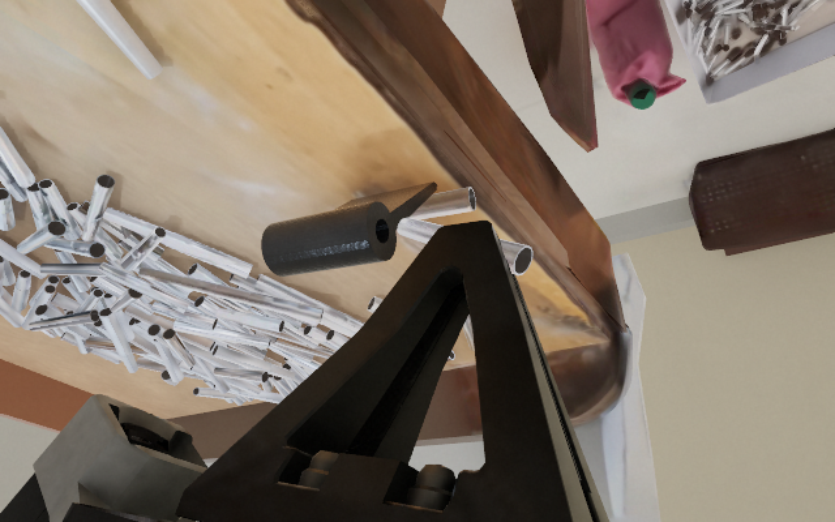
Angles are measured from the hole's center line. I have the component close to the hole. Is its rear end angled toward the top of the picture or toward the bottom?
Bottom

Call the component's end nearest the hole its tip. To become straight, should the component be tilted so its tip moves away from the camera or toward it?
It should be tilted so its tip moves toward the camera.
